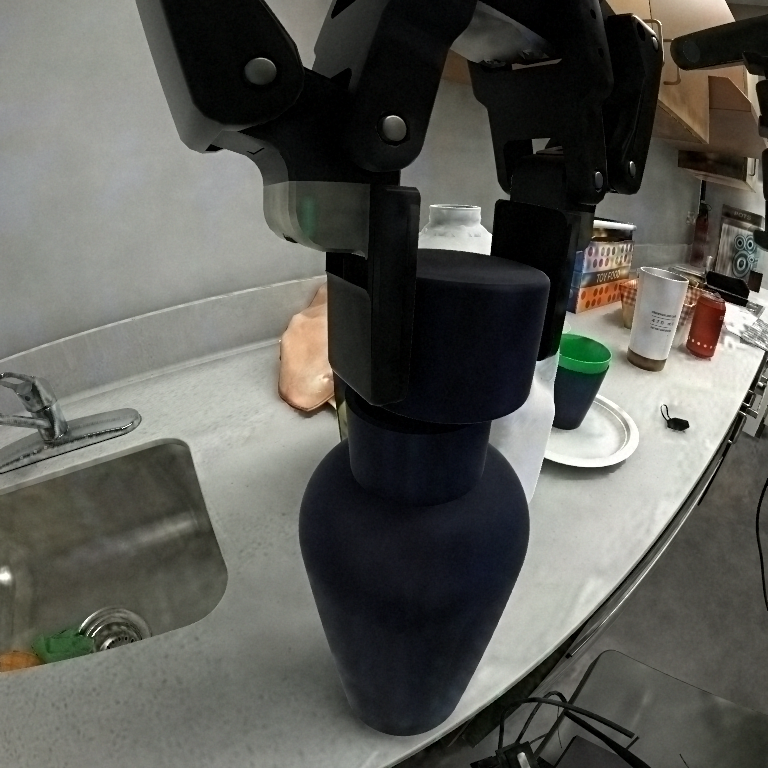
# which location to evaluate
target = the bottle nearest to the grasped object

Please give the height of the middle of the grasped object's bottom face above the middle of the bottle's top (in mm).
3.8 mm
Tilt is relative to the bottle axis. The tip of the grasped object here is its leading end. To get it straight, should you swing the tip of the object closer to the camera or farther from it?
farther
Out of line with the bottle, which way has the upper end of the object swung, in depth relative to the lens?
Away from the lens
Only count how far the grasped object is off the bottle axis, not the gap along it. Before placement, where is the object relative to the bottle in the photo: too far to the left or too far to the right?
It's too far to the right.
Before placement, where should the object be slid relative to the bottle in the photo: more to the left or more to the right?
It should be slid more to the left.
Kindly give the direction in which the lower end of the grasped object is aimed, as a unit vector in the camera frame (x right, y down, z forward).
[-0.03, 0.89, 0.46]
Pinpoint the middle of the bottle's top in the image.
(419, 390)
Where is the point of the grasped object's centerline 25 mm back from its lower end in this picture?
(451, 272)
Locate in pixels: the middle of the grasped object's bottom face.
(441, 377)
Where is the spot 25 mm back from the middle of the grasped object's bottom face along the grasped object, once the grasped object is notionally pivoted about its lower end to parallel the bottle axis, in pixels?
(445, 273)
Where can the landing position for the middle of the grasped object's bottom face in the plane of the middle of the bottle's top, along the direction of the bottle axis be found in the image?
(440, 391)
